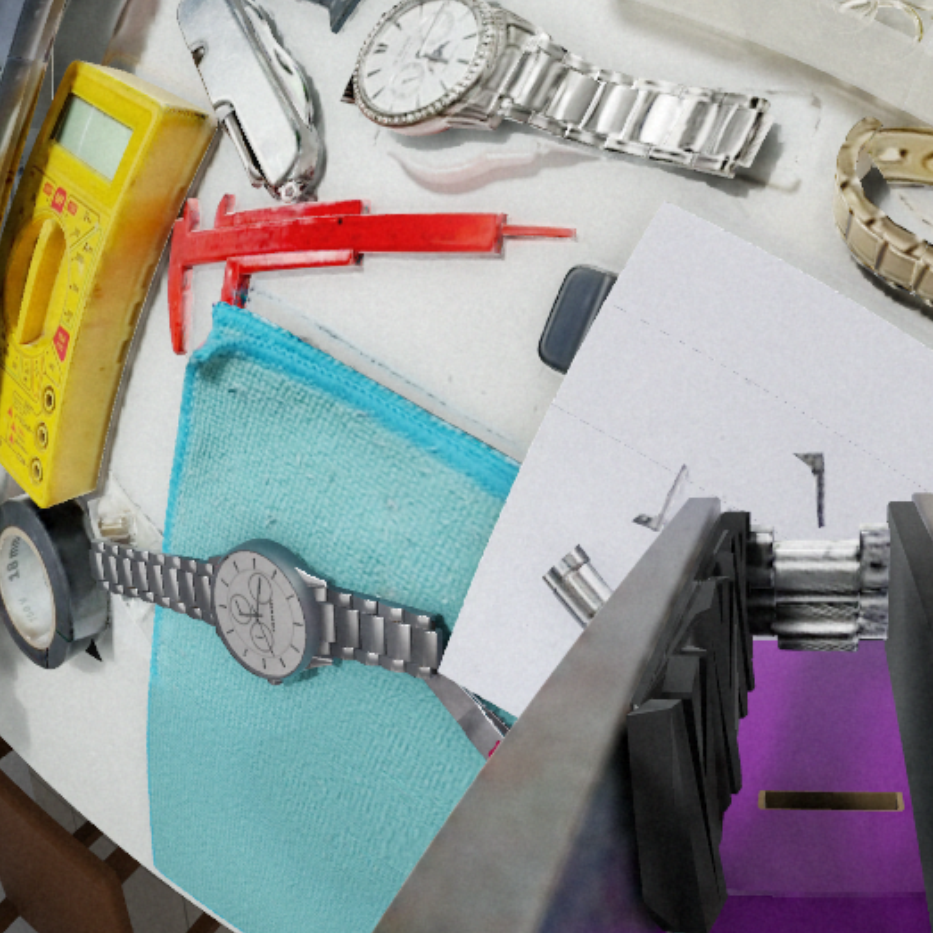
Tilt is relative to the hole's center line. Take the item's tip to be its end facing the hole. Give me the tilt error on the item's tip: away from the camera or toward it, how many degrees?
Away from the camera, 6°

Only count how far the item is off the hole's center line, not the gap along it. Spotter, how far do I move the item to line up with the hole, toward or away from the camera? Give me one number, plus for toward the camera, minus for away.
-2.0 mm

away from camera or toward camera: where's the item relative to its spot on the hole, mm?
toward camera, 2.0 mm

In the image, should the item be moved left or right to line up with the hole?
Right

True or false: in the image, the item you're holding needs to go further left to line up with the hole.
False

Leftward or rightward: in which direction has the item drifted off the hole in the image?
Leftward
